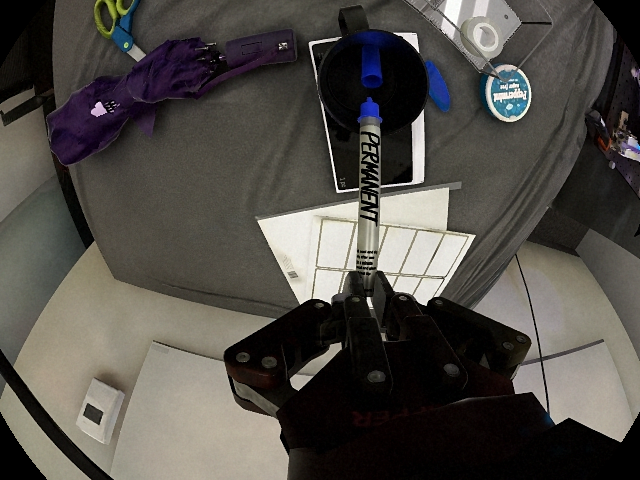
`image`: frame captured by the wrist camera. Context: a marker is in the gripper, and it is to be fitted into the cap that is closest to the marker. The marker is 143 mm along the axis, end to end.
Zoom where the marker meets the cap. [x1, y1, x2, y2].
[270, 20, 420, 170]
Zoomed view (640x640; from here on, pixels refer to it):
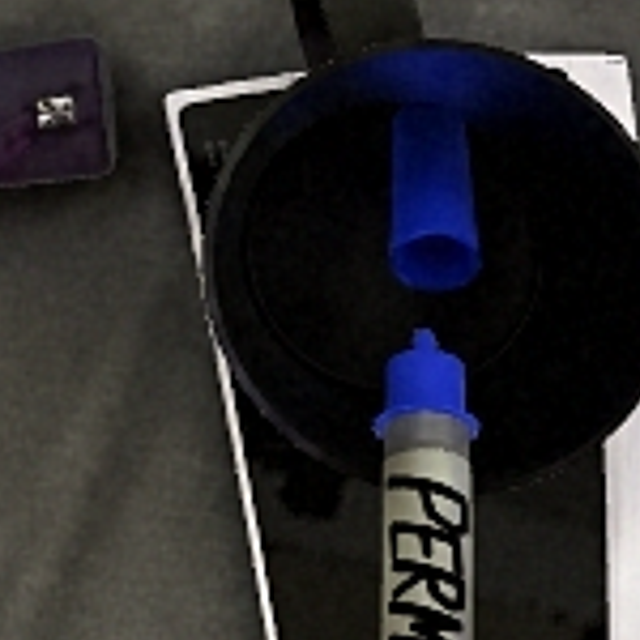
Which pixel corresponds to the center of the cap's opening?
(435, 261)
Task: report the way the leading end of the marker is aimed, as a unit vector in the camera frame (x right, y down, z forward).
[0.04, -1.00, -0.04]
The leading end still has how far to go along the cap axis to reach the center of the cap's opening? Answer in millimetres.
28.2 mm
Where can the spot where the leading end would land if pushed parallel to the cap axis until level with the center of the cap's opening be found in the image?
(420, 225)
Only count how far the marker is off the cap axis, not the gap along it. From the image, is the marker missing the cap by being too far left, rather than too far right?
Yes
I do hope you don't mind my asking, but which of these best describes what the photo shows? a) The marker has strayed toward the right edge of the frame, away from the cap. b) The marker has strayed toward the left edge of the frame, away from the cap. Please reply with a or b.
b
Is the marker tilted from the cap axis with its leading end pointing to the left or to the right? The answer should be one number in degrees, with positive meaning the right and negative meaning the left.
0
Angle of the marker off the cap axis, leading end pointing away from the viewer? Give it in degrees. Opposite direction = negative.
-11
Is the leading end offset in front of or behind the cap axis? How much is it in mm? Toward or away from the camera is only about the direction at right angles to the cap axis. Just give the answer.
In front, 10.1 mm
